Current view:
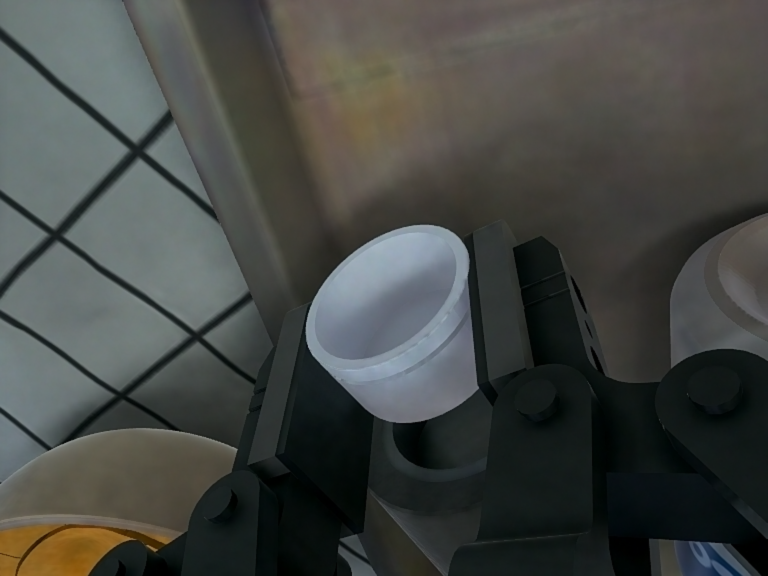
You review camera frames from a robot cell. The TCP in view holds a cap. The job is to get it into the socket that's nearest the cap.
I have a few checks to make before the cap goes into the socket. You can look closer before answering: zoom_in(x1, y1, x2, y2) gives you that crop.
zoom_in(200, 186, 590, 576)
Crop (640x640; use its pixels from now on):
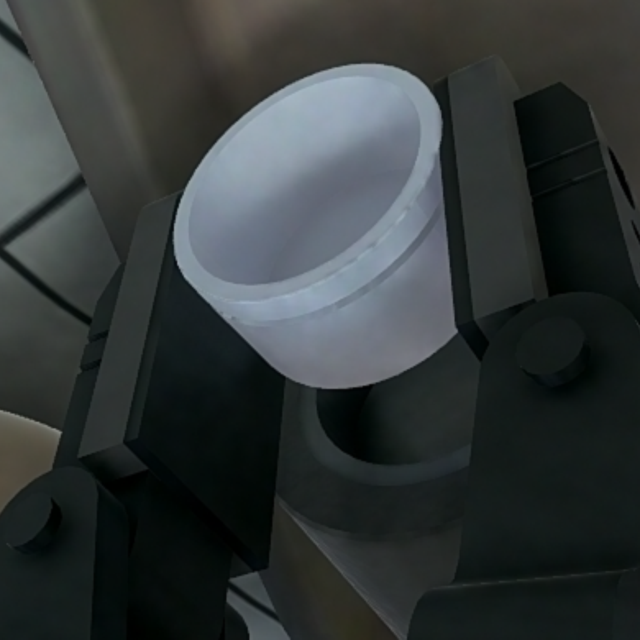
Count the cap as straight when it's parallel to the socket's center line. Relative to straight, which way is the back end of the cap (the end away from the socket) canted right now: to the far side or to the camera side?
Camera side
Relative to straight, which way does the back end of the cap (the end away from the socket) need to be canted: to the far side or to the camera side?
Far side
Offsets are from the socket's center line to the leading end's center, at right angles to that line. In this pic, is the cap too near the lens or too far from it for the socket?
Too near
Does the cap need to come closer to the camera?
No.
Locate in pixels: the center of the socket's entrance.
[432, 352]
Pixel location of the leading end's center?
[377, 271]
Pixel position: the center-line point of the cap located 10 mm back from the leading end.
[332, 215]
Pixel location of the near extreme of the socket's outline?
[488, 432]
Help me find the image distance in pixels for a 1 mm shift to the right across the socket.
8.5
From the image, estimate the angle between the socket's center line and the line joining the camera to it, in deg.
50°
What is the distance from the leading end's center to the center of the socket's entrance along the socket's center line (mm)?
16.5 mm
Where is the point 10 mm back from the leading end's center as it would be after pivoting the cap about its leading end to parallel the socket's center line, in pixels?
[332, 207]
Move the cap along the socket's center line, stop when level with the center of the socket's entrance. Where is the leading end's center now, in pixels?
[444, 368]
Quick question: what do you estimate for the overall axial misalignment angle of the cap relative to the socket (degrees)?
8°
